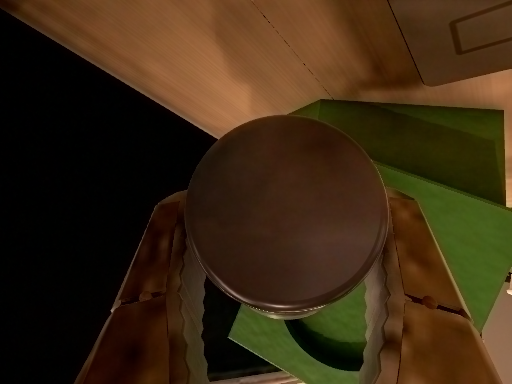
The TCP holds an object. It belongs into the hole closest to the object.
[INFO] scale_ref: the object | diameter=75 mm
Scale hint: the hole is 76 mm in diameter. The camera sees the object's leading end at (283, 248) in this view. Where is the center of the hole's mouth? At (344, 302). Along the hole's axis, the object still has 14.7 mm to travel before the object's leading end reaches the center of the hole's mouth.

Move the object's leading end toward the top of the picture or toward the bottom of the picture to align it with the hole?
down

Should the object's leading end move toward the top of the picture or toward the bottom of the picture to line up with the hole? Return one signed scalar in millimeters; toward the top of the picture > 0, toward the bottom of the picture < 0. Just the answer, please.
-32

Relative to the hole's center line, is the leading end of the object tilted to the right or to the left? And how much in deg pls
10° left

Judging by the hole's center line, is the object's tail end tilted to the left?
no

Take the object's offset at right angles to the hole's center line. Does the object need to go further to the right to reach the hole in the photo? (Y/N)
Y

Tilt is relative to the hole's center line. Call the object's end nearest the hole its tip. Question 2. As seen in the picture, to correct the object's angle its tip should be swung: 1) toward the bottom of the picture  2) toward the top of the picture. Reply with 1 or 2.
2

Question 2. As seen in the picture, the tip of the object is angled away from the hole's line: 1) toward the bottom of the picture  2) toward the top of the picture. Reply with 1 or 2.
1

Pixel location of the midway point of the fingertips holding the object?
(281, 209)

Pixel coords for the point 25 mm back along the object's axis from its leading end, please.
(283, 242)

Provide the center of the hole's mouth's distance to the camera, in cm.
19.0 cm

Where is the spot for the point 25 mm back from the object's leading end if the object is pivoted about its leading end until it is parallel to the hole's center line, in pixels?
(274, 254)

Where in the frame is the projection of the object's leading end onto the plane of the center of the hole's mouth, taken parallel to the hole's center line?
(288, 245)
